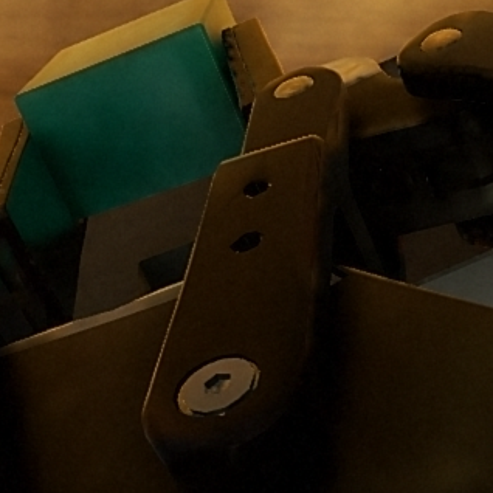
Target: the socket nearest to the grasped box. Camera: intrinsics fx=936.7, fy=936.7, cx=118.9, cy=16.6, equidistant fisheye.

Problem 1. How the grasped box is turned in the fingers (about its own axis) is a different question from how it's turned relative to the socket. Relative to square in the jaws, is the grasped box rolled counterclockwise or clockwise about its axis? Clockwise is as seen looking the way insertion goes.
Clockwise

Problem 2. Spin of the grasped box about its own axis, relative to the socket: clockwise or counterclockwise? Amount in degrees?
Clockwise, 8°

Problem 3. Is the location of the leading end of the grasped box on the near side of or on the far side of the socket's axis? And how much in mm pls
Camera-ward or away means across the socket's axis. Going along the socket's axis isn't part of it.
Near side, 1.0 mm

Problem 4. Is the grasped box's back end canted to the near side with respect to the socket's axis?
No

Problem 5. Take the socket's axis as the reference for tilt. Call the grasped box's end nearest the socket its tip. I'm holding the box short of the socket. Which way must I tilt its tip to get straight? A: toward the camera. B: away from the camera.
B

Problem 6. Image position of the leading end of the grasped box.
[175, 158]

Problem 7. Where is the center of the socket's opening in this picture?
[224, 268]

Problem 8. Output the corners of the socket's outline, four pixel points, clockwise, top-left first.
[138, 261], [303, 198], [328, 274], [132, 345]

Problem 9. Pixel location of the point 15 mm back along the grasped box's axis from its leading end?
[141, 83]

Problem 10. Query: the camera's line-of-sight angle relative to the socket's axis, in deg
64°

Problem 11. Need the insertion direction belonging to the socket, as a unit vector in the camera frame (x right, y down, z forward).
[0.40, 0.90, 0.17]

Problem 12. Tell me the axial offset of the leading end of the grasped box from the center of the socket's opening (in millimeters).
24.2 mm

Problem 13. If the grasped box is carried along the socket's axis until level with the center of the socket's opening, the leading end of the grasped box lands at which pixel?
[225, 270]
